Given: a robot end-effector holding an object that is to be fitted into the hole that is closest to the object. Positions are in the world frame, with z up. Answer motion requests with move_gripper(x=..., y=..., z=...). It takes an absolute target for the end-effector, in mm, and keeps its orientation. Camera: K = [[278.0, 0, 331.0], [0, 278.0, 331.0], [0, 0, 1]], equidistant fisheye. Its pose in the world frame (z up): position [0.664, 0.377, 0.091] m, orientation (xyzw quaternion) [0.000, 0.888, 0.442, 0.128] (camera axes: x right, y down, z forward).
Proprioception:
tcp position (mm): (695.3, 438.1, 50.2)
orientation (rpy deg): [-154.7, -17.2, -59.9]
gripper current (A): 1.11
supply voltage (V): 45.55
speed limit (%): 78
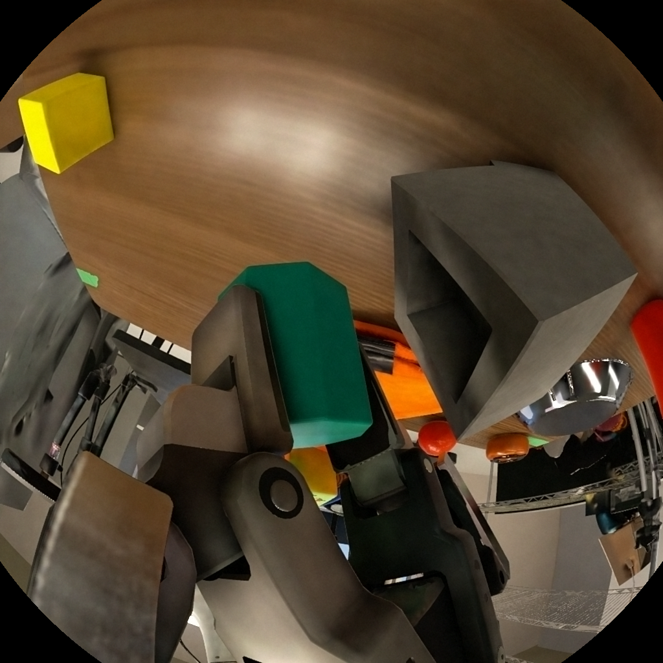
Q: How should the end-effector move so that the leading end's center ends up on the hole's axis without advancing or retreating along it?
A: move_gripper(x=696.8, y=436.3, z=47.5)
